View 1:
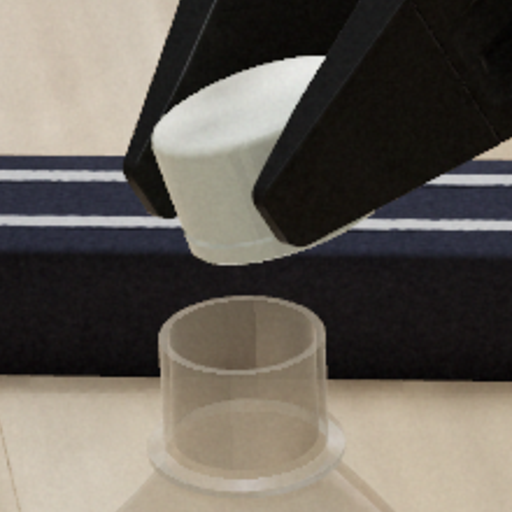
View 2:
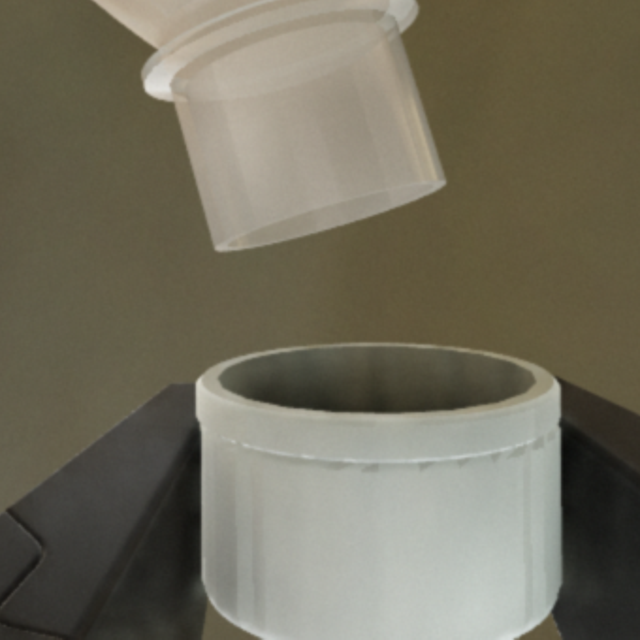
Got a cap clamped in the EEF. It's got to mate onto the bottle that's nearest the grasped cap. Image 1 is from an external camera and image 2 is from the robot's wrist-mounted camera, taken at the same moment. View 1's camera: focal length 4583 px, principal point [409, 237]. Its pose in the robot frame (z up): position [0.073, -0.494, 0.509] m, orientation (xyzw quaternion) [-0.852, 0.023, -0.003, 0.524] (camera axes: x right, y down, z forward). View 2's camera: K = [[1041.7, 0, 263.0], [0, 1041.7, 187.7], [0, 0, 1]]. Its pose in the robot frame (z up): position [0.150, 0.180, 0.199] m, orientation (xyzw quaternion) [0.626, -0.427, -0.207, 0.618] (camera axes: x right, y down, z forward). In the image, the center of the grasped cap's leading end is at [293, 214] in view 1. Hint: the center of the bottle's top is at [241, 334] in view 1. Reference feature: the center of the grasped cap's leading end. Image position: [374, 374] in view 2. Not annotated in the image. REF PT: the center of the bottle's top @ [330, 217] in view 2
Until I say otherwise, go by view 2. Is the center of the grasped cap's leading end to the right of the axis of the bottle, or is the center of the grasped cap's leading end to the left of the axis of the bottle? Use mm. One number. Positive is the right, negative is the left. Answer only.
-0.2

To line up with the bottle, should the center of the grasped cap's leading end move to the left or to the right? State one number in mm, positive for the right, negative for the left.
0.2

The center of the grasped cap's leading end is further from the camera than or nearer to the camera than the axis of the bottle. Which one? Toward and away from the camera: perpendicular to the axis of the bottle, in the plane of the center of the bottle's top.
nearer

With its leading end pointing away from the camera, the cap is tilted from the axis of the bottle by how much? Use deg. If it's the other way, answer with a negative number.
-10

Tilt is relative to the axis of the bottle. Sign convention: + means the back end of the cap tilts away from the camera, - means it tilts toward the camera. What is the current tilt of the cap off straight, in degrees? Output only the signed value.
+10

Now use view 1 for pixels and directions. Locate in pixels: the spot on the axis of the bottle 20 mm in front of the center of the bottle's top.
[237, 214]

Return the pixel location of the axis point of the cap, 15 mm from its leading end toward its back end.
[260, 125]

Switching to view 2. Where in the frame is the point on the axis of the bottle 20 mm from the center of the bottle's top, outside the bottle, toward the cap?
[385, 407]

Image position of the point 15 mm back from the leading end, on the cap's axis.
[376, 537]

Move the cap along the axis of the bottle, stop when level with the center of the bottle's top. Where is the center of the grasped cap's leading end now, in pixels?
[325, 206]

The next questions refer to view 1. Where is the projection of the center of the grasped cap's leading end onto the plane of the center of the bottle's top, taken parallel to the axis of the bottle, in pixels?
[296, 309]
